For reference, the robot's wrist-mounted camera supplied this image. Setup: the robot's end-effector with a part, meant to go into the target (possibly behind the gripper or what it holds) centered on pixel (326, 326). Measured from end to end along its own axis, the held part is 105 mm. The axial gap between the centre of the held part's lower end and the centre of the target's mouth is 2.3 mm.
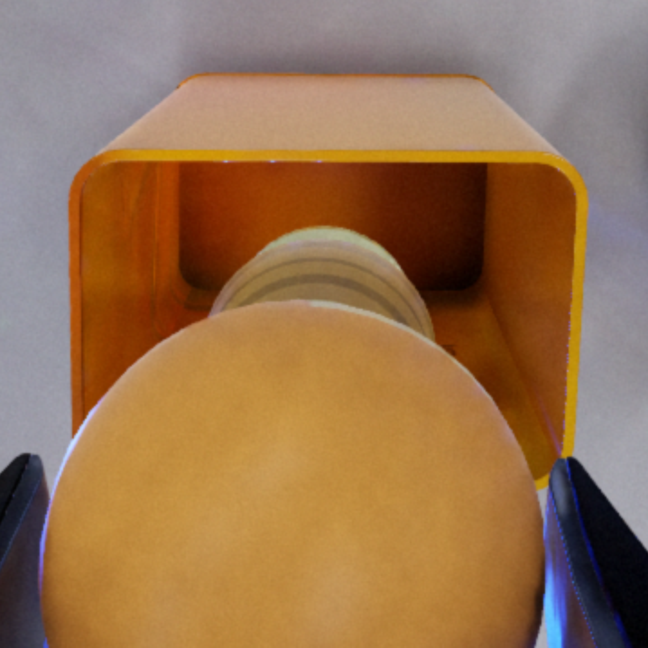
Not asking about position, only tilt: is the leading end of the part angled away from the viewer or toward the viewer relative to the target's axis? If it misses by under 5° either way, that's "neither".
neither
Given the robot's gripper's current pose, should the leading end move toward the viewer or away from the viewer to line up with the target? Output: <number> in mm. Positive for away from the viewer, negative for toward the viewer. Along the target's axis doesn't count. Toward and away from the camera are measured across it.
2.5
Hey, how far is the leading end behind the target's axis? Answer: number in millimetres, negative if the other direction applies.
-2.5
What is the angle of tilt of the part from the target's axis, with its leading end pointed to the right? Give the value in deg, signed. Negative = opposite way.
1
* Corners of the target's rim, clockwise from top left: [73, 159], [577, 162], [565, 483], [84, 483]
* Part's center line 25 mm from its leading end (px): [318, 361]
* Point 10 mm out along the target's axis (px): [325, 346]
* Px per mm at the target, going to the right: 6.0
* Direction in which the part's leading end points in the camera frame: [-0.01, -0.09, 1.00]
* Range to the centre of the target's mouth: 18.8 cm
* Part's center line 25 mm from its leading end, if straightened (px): [320, 372]
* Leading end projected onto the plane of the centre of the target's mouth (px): [324, 311]
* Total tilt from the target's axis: 4°
